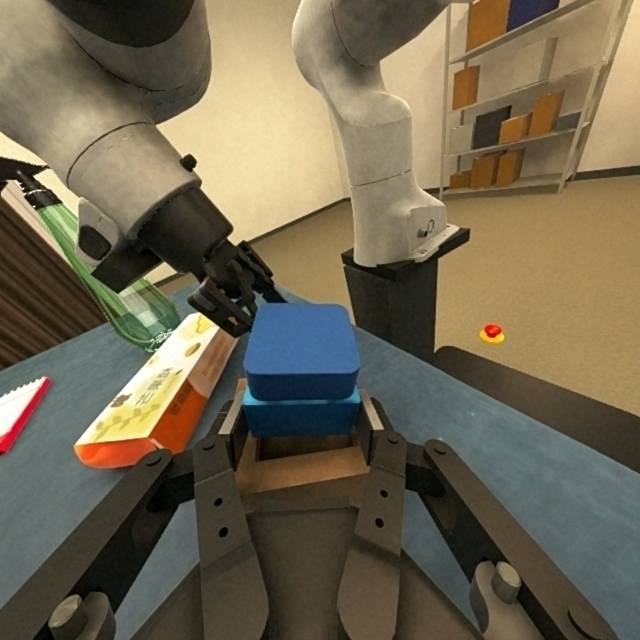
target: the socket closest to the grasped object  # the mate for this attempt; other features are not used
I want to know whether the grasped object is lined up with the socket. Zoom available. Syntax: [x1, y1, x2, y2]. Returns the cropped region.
[180, 250, 430, 500]
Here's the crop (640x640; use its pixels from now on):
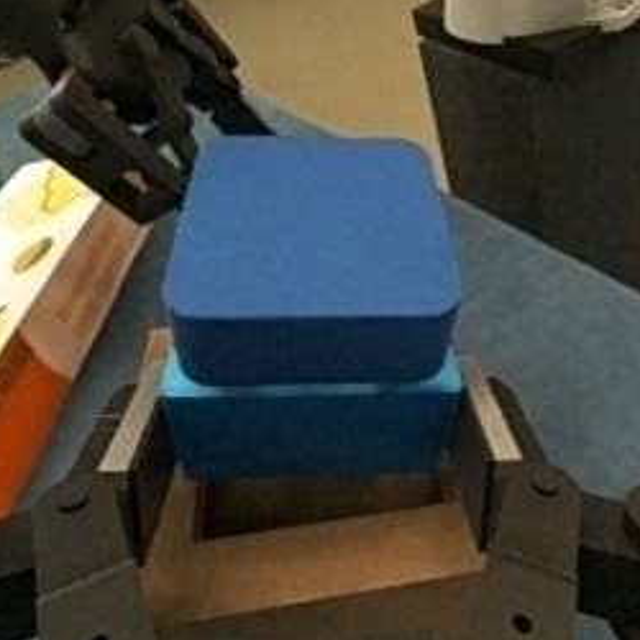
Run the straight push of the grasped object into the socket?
No. Swing the grasped object's rear end 17° farther from the camera, pivoting on its leading end. Turn it 6° counterclockwise, as seen from its rear end. Shift the grasped object 1 mm right and 7 mm closer to the camera. Then guide it straight in.
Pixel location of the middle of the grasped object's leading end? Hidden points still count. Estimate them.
(314,363)
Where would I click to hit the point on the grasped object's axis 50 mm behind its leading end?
(315,240)
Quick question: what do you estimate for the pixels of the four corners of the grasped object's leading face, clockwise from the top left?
(218,280), (409,279), (440,472), (182,480)
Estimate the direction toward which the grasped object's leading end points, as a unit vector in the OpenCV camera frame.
[-0.05, 0.78, 0.62]
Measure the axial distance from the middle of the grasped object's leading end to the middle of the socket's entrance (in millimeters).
13 mm
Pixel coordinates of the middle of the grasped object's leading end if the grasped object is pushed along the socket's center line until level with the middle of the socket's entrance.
(315,400)
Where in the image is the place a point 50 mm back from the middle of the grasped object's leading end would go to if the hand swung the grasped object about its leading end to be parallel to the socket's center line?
(310,205)
